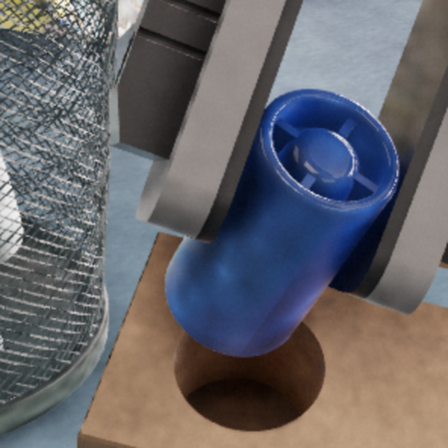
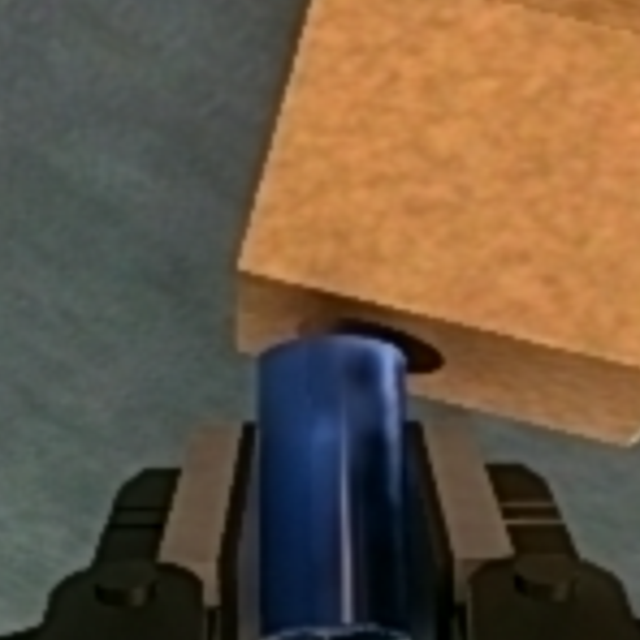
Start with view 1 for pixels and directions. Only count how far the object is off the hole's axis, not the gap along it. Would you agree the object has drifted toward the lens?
No
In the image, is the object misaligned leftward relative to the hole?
Yes
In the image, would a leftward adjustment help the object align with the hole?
No
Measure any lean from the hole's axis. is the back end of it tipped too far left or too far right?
right
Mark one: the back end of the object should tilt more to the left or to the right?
left
